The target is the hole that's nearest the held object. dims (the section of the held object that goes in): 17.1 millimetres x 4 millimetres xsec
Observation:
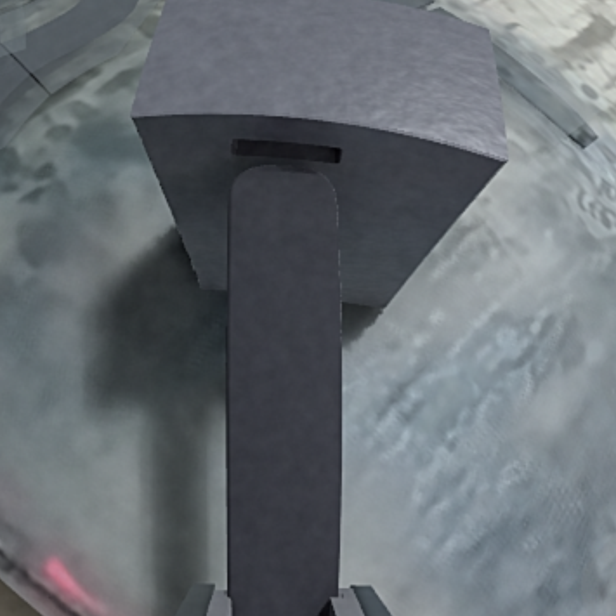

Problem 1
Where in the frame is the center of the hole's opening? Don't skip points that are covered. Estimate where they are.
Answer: [285, 150]

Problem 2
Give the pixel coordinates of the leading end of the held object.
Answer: [281, 170]

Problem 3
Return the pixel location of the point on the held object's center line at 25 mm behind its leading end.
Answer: [283, 299]

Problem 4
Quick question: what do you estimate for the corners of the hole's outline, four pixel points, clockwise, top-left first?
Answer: [228, 138], [343, 148], [339, 164], [230, 155]

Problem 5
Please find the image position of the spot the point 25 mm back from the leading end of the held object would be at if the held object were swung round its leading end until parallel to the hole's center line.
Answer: [268, 299]

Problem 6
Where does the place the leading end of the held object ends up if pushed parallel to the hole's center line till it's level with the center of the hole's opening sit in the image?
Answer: [283, 156]

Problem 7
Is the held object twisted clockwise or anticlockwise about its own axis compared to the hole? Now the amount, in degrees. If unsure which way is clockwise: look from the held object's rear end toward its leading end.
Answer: Clockwise, 0.7°

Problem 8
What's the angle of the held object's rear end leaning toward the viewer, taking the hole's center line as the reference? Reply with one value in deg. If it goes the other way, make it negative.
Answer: 1.3

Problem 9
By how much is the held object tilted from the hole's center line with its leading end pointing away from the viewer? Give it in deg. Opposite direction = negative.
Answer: 1.3

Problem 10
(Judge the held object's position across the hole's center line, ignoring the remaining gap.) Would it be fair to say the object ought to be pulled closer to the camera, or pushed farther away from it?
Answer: pulled

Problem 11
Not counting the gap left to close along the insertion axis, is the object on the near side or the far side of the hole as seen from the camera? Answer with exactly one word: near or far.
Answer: far

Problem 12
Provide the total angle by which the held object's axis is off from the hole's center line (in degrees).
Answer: 5.2°
